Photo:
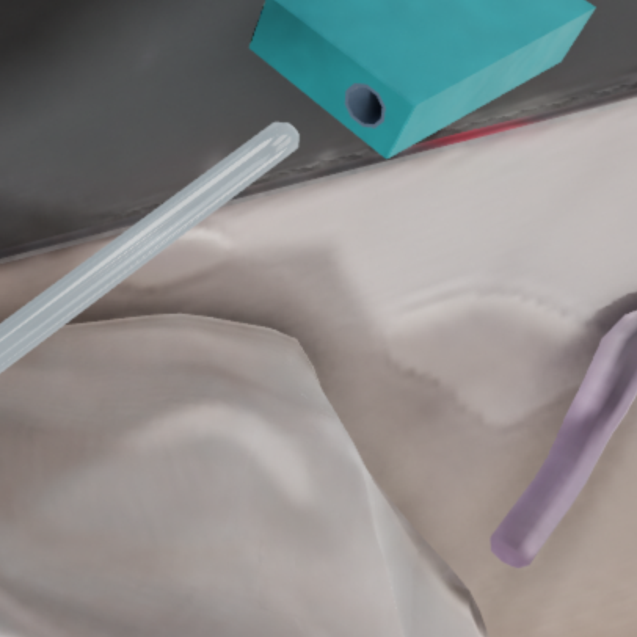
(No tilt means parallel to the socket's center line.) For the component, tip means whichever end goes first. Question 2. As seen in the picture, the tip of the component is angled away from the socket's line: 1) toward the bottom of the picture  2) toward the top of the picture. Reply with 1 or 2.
2
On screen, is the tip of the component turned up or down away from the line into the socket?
up
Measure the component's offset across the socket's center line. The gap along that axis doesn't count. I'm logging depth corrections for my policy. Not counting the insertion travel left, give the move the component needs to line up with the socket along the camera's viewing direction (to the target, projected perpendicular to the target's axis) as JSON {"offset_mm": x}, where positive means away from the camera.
{"offset_mm": -1.7}
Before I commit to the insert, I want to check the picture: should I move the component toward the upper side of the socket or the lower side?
Move it toward the lower side in the picture.
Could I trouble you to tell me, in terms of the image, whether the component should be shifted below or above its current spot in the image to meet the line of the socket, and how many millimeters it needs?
Below, 2.3 mm
